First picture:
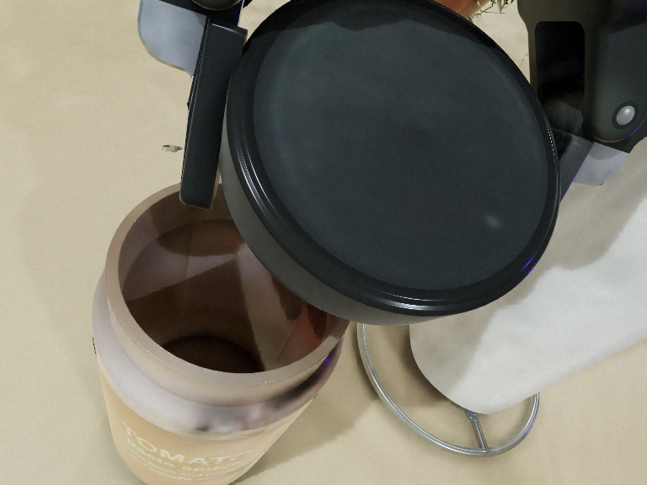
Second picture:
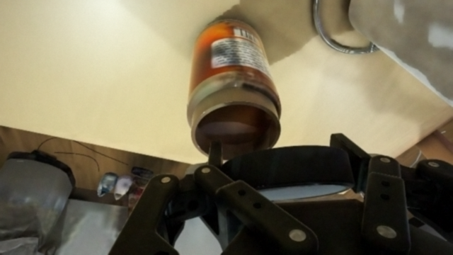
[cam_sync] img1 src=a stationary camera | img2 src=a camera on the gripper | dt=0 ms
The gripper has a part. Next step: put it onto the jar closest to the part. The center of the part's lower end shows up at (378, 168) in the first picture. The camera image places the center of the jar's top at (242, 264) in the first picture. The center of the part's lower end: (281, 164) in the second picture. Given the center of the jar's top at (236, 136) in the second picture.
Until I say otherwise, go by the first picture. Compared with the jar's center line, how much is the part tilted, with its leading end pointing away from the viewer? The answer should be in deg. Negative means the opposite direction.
21.2
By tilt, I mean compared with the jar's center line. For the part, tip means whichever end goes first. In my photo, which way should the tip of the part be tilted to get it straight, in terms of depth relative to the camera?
Toward the camera
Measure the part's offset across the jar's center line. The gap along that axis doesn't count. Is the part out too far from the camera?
Yes
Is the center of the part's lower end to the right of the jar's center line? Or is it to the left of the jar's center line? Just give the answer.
right
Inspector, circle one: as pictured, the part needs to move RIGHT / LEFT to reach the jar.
Left
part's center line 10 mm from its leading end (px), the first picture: (397, 148)
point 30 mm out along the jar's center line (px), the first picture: (265, 186)
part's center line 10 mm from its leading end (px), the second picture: (283, 181)
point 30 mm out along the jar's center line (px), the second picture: (239, 169)
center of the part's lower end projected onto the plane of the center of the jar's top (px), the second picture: (271, 124)
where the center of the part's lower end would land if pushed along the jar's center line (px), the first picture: (330, 253)
